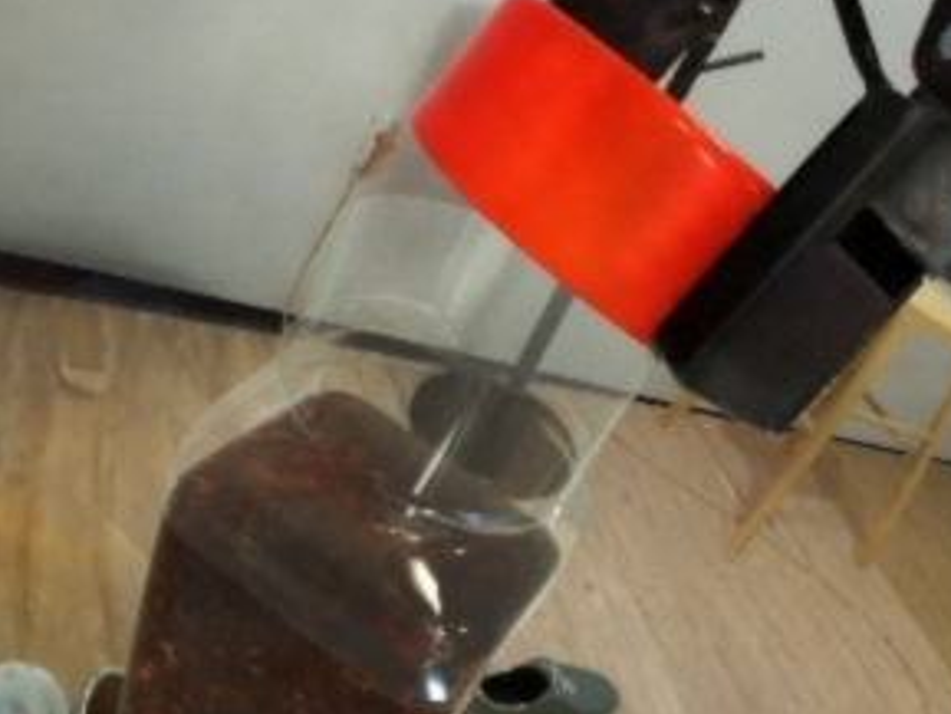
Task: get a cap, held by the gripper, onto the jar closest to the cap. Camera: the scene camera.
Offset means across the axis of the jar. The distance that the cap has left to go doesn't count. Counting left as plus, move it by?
7.4 mm
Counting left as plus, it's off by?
-7.4 mm
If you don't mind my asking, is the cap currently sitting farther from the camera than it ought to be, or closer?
closer
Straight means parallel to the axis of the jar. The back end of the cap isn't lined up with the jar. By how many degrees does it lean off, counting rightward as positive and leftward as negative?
+10°
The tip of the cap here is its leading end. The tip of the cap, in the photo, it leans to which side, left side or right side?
left
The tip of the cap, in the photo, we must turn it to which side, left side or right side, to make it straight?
right
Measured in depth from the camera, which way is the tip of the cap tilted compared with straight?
Toward the camera
